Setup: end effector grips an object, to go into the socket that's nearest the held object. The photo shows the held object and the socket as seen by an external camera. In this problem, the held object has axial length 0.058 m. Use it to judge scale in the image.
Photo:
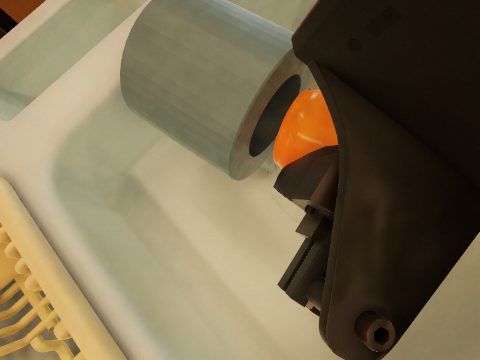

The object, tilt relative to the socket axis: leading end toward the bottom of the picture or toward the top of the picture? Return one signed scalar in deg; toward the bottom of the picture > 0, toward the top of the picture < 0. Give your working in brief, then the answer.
Leading end at [289, 126]
10 mm back along its center line: [313, 136]
If it were straight, that would be at [311, 139]
The difference has a component of 3.3 px toward the top of the picture
At about 2.73 px/mm, that's 3.3 / 2.73 = 1.2 mm
Its rear end leans asin(1.2 / 10) = 7° that way, so its leading end points toward the bottom of the picture
Answer: 7

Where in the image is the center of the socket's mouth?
[275, 117]

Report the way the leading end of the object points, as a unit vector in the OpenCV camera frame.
[-0.84, -0.42, 0.33]

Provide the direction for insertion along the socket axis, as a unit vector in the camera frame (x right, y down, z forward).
[-0.80, -0.53, 0.27]

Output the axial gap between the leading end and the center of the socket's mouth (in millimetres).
6.0

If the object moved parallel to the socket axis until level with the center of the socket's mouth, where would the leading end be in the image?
[276, 119]

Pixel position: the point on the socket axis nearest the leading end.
[288, 125]
